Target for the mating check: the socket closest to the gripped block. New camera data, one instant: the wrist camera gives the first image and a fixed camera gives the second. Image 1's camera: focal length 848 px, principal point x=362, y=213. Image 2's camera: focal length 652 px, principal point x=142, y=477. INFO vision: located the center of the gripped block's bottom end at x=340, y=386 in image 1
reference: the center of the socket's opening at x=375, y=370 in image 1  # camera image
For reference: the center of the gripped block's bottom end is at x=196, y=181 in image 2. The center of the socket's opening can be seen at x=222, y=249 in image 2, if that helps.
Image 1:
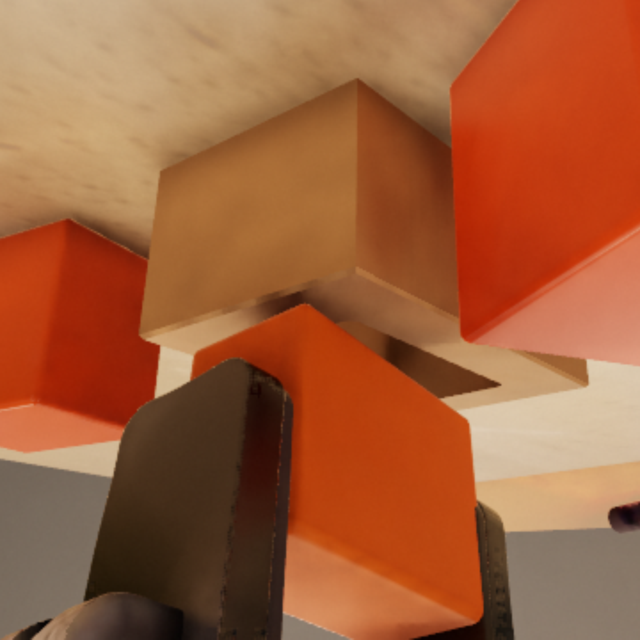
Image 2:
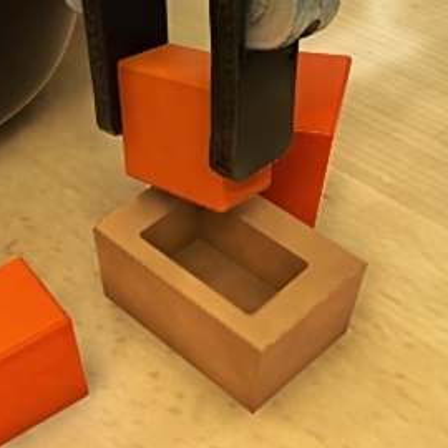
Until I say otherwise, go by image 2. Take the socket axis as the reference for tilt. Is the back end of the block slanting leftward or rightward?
It slants leftward.
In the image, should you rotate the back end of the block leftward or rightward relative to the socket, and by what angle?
Rightward, 3°
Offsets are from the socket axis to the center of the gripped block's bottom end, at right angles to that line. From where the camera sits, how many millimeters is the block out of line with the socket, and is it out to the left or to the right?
7.4 mm, to the left
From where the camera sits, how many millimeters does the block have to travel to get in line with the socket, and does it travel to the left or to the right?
7.4 mm, to the right
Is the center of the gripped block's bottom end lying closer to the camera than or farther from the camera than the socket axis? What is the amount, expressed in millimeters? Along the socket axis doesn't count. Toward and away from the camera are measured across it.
17.0 mm farther
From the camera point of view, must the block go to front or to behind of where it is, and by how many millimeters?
To front, 17.0 mm
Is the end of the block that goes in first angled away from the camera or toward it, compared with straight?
toward
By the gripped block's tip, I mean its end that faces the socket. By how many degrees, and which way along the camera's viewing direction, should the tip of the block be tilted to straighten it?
15° away from the camera
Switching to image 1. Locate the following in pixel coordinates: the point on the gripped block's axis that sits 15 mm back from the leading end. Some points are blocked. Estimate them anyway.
x=336, y=492
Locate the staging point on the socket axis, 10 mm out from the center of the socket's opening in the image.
x=375, y=433
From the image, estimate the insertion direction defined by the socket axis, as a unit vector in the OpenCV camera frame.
[0.00, -0.89, 0.46]
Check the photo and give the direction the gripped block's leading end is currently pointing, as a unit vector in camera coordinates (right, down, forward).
[0.01, -0.74, 0.67]
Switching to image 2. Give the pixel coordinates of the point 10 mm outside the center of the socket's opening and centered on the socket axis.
x=223, y=219
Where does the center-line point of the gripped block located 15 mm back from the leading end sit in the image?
x=193, y=121
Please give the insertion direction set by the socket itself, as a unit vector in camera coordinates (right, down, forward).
[0.07, 0.46, 0.89]
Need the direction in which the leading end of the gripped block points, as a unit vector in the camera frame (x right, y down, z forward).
[0.10, 0.67, 0.74]
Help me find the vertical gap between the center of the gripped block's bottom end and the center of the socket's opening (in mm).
7.6
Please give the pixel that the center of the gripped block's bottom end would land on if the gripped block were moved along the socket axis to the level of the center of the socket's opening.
x=195, y=205
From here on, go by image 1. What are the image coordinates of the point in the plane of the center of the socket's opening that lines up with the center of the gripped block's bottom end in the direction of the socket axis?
x=341, y=332
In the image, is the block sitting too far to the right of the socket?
No
